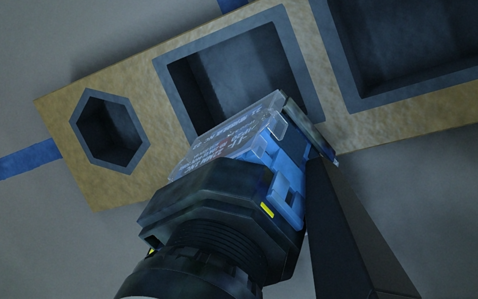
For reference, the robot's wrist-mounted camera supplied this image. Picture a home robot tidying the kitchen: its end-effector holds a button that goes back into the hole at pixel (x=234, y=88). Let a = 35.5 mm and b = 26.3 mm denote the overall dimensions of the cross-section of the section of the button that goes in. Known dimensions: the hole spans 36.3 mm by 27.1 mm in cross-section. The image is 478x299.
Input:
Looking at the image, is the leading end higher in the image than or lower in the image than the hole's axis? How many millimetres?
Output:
13.0 mm lower
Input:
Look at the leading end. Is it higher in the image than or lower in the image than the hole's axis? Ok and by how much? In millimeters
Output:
13.0 mm lower
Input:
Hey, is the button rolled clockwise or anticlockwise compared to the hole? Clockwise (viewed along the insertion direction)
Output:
Anticlockwise
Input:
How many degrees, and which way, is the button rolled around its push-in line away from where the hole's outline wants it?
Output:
13.1° counterclockwise.
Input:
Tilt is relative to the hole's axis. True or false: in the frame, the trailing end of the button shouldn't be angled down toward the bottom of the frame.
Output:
True
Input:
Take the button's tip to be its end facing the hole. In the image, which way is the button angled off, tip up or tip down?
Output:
Tip up
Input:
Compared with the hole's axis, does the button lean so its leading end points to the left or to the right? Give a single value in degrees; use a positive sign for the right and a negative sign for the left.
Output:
-3.1
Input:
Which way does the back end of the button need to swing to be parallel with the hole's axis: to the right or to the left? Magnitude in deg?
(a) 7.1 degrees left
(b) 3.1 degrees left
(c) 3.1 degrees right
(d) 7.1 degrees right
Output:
b
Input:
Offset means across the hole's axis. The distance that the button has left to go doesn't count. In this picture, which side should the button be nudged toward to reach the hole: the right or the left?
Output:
It should be nudged toward the left.
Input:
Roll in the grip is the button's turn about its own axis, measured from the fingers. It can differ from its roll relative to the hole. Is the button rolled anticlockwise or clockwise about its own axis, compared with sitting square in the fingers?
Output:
Anticlockwise
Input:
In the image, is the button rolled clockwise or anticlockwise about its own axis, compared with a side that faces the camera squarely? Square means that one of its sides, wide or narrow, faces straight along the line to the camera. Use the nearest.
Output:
Clockwise
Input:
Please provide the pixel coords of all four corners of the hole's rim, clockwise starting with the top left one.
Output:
(165, 64), (272, 20), (308, 114), (202, 145)
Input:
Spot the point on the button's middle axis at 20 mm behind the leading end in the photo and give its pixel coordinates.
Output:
(243, 197)
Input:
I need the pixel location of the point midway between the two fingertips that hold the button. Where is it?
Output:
(248, 187)
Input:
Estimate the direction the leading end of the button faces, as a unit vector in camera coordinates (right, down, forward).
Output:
[0.31, -0.60, 0.73]
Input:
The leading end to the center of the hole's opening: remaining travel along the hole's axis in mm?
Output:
8.4 mm
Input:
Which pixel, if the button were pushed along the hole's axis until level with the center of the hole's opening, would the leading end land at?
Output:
(274, 136)
